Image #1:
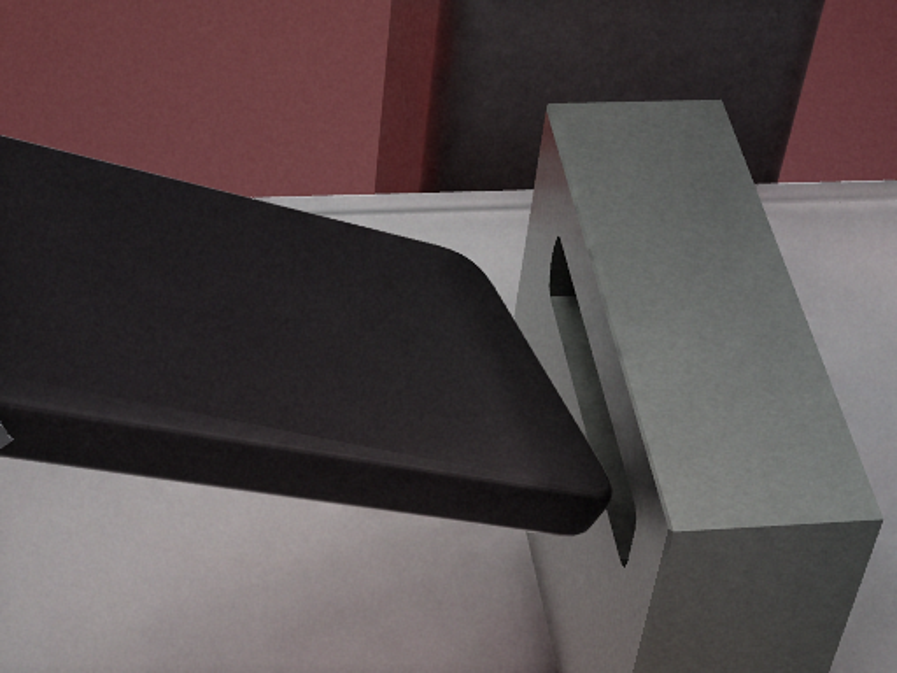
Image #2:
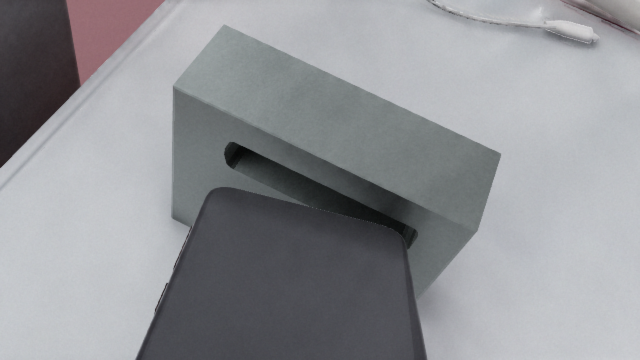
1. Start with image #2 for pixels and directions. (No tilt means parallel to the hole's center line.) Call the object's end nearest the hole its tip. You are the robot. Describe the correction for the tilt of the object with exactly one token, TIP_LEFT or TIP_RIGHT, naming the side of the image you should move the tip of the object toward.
TIP_RIGHT

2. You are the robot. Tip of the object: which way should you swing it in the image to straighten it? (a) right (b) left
a

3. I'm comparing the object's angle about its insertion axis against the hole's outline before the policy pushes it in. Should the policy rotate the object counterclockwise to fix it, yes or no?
No.

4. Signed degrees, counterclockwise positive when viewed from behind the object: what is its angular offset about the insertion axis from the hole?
+3

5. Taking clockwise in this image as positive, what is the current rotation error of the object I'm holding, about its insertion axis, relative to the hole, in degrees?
-3°

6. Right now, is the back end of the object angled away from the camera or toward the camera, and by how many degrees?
Toward the camera, 31 degrees
